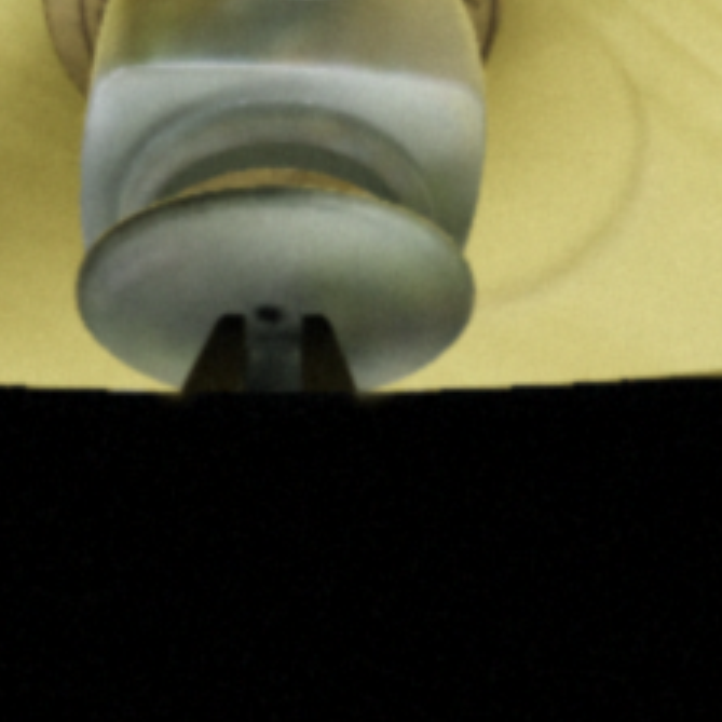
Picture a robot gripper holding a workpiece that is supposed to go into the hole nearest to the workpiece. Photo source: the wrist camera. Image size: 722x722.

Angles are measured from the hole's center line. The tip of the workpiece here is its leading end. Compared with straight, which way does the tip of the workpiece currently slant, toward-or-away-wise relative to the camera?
Toward the camera
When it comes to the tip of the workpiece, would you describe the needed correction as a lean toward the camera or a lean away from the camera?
Away
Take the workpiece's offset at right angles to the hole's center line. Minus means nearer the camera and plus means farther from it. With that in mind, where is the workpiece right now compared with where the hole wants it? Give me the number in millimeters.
-7 mm
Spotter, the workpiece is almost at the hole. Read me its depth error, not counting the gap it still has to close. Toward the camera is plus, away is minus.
+7 mm
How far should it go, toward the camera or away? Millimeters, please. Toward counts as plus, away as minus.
-7 mm
